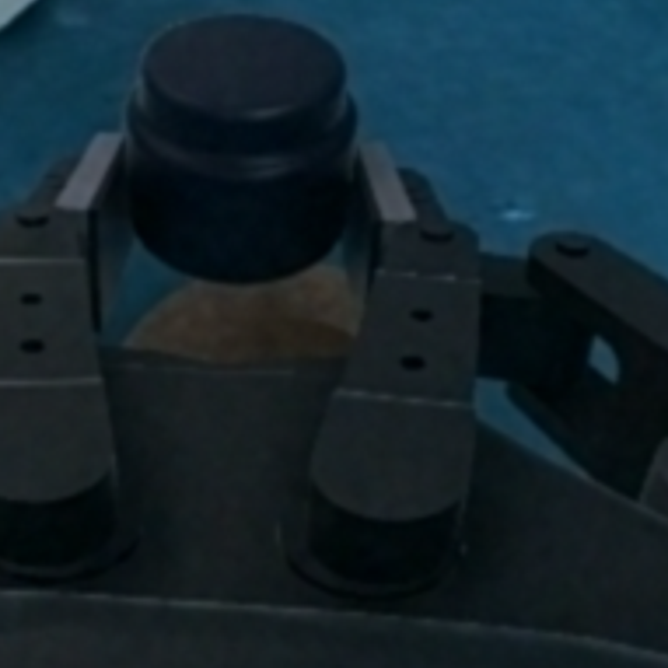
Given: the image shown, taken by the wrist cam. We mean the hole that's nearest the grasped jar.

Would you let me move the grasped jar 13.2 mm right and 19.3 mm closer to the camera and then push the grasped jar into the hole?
Not yet. Swing the grasped jar's top 7 degrees closer to the camera, pivoting on its leading end. Then make that move, and guide it straight in.
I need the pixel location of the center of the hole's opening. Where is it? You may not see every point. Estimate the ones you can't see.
(293, 398)
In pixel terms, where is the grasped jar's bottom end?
(237, 216)
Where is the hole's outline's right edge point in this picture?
(397, 401)
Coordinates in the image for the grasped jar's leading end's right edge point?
(344, 222)
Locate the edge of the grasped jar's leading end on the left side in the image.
(132, 207)
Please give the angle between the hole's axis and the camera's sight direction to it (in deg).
31
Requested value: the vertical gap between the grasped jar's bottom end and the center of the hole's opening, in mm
32.8
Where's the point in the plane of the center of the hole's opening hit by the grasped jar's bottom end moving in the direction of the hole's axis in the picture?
(234, 318)
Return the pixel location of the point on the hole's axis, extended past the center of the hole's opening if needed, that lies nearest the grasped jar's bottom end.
(306, 302)
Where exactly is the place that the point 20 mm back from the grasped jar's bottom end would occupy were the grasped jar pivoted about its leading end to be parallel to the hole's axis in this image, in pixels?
(240, 137)
